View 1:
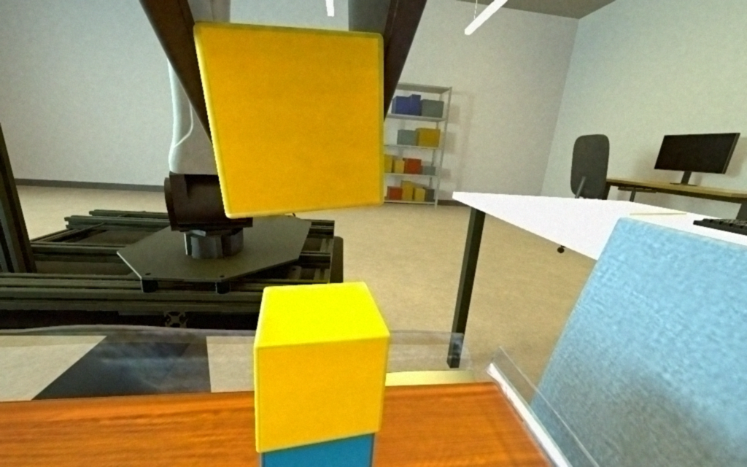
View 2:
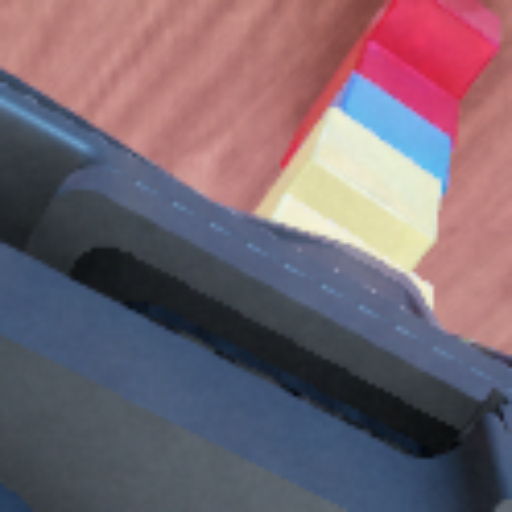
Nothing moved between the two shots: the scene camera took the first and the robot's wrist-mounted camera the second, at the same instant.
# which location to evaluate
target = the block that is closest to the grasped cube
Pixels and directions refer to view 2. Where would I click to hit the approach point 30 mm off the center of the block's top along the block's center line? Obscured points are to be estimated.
(307, 332)
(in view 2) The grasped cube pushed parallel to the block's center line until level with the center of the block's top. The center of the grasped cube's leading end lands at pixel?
(335, 235)
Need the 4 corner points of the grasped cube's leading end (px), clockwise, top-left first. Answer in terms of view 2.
(284, 189), (437, 288), (342, 416), (196, 325)
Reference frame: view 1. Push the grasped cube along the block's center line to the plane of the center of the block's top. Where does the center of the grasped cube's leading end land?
(304, 311)
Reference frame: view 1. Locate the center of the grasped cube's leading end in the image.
(305, 196)
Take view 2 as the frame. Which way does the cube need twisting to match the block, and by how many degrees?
Clockwise, 2°
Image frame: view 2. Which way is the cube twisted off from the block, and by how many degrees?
Counterclockwise, 2°
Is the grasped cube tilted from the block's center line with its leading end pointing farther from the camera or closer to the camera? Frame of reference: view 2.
Farther
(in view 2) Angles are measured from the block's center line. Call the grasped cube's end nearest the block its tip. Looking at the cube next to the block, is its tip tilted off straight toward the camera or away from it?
Its tip is tilted off away from the camera.
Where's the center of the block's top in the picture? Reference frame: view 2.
(330, 256)
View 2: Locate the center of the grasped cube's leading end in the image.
(314, 307)
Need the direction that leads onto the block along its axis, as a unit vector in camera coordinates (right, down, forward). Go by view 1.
[-0.07, 0.96, 0.27]
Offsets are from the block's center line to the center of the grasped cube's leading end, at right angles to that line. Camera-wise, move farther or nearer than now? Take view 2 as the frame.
Farther
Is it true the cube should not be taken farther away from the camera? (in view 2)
No
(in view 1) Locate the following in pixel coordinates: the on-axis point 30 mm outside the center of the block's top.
(323, 193)
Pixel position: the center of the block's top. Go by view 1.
(320, 306)
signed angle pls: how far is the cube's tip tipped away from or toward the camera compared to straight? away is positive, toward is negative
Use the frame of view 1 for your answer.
+3°
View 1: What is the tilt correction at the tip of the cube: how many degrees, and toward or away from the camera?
3° toward the camera
